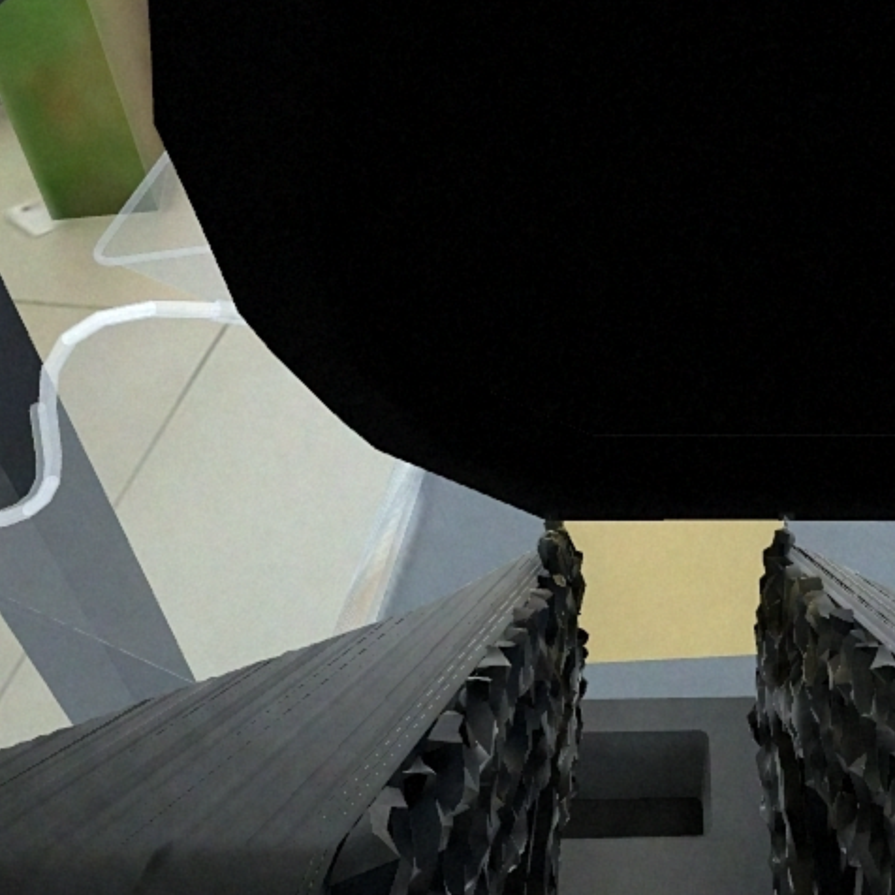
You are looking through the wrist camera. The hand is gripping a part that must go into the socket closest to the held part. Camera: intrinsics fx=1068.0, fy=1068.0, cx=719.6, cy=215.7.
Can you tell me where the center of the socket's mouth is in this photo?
(619, 782)

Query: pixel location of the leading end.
(666, 618)

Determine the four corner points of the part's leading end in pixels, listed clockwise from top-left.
(568, 581), (757, 573), (770, 657), (565, 668)

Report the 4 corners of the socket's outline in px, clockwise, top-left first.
(531, 733), (708, 729), (712, 835), (521, 840)

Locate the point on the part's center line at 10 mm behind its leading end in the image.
(668, 553)

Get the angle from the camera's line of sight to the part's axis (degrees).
38.4

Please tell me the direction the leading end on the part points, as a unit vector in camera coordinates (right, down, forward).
[-0.05, 0.86, 0.51]

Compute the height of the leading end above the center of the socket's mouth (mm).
34.6

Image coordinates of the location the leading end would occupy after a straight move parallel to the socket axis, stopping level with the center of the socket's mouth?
(660, 770)

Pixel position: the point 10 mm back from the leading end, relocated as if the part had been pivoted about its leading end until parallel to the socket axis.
(668, 563)

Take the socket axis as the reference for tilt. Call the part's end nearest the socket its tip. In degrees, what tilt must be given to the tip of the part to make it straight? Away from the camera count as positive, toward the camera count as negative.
+7.0°

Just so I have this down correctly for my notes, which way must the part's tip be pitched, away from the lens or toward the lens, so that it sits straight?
Away

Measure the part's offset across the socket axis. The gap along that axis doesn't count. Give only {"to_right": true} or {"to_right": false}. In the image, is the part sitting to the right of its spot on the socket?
{"to_right": true}

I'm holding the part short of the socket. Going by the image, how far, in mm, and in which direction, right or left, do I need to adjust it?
5.2 mm, left

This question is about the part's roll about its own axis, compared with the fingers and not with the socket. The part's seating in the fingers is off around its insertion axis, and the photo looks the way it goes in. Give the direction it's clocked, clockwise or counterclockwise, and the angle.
counterclockwise, 3.1°

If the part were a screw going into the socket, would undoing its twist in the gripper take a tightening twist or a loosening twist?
It would take a tightening twist of 3.1 degrees.

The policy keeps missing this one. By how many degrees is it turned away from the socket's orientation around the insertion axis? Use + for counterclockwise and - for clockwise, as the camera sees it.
2.5°

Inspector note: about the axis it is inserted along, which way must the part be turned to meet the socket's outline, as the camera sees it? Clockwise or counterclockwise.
clockwise

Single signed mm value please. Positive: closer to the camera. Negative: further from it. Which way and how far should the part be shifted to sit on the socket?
1.3

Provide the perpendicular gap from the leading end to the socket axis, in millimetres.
5.3
